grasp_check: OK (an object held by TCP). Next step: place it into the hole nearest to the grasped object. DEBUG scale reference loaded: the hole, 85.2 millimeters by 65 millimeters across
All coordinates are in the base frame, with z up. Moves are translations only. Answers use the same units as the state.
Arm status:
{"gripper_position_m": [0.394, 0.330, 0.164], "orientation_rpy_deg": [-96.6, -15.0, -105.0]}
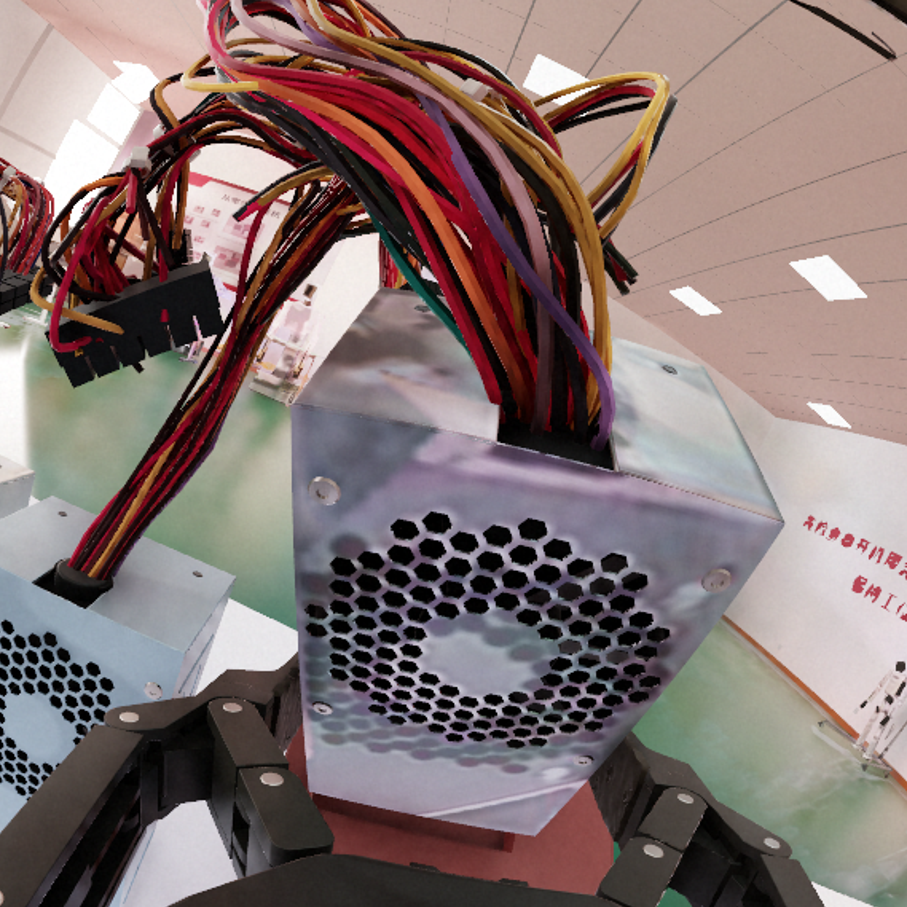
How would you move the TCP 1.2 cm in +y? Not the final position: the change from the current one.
[0.000, 0.012, 0.000]
